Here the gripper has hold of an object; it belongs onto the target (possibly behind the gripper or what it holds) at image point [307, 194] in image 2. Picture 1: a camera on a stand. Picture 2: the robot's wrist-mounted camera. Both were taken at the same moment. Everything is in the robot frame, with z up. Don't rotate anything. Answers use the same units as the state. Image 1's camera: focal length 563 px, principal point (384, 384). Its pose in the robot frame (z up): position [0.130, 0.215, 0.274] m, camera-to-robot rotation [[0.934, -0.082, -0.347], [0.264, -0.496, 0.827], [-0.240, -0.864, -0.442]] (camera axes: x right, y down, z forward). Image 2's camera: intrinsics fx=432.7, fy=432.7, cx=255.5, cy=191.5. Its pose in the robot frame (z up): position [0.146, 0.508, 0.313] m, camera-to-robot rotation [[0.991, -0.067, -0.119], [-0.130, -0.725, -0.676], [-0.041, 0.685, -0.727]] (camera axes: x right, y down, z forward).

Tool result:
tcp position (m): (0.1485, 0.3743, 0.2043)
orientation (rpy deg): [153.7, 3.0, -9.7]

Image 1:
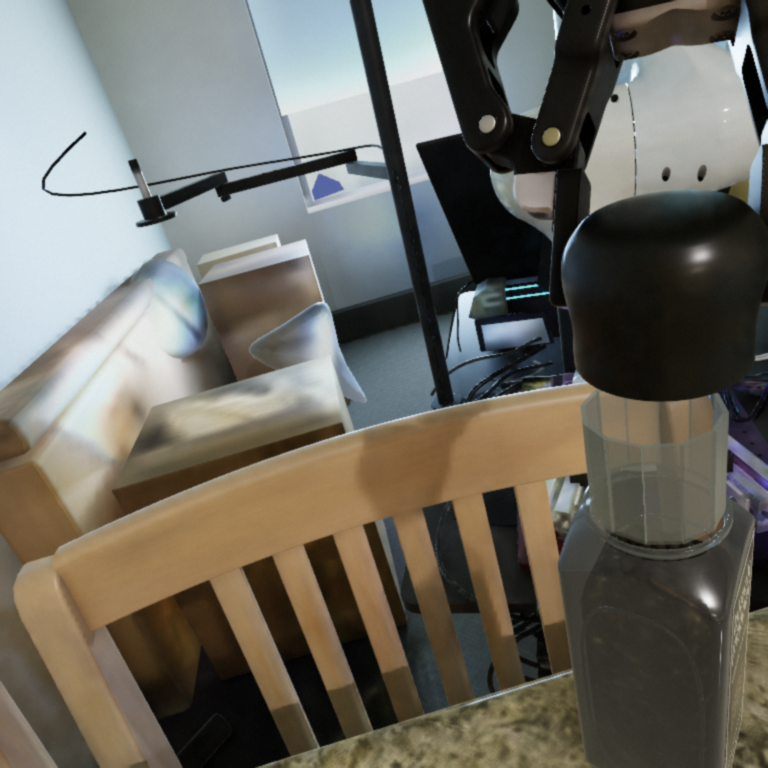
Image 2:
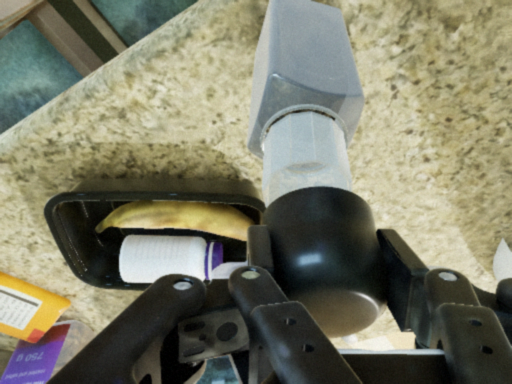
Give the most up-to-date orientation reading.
[153.7, 3.0, -9.7]
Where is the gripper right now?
(0.1485, 0.3743, 0.2043)
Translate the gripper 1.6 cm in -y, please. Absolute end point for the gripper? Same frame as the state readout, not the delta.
(0.1485, 0.3583, 0.2043)
